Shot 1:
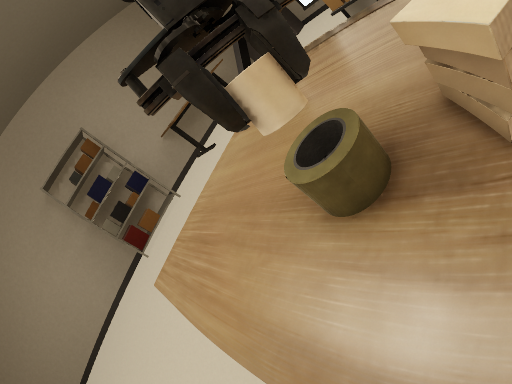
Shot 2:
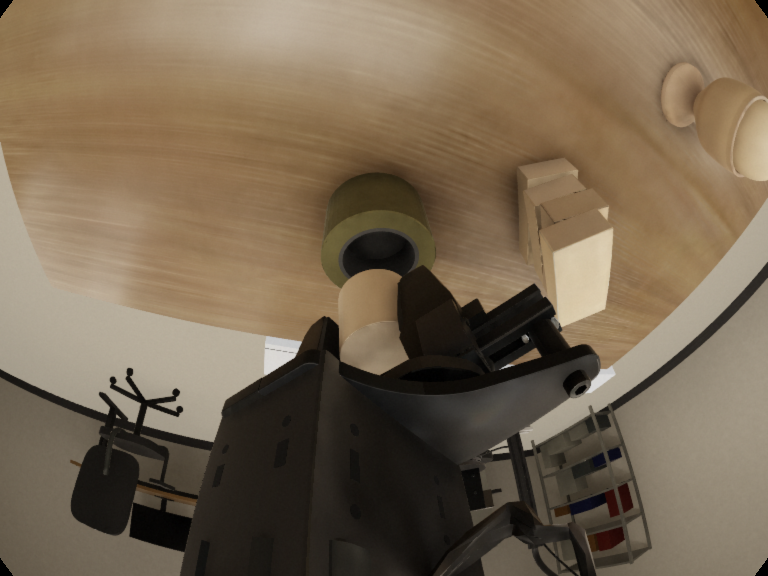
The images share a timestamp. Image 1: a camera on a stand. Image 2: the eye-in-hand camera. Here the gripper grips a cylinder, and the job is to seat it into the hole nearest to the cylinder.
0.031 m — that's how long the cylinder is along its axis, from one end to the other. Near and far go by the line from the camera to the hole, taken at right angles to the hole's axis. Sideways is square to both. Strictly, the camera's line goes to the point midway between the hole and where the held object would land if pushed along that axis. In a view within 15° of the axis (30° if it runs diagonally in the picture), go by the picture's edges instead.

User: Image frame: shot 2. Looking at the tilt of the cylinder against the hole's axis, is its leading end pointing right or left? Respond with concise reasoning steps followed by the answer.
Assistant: Leading end at (374, 298)
30 mm back along its center line: (383, 353)
If it were straight, that would be at (378, 364)
The difference has a component of 5.2 px right
At about 2.99 px/mm, that's 5.2 / 2.99 = 1.7 mm
Its back end leans asin(1.7 / 30) = 3° that way, so its leading end points left
Final answer: left

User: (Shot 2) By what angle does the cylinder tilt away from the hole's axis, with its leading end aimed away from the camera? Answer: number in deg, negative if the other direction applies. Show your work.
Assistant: If it were straight, the cylinder would be seen about 48° from end-on
It's seen about 37° from end-on
Its back end leans 48 - 37 = 11° towards the camera, so its leading end points away from the camera
Final answer: 11

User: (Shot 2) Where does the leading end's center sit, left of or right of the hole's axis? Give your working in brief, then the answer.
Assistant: Leading end at (374, 298), hole at (378, 259)
Gap along the axis ≈ 23.0 mm
Pushed straight in, it lands at (372, 260)
Its miss has a component of 6.5 px left
Scale that way ≈ 2.23 px/mm
Offset = 6.5 / 2.23 = 2.9 mm
Final answer: left
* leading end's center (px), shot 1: (285, 117)
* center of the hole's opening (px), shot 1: (318, 142)
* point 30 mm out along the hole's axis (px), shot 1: (279, 105)
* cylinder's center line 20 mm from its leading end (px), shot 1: (259, 87)
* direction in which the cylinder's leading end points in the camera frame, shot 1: [0.64, 0.69, 0.33]
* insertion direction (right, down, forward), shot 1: [0.73, 0.53, 0.43]
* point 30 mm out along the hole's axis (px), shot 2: (383, 311)
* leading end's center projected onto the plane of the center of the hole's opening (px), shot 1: (314, 145)
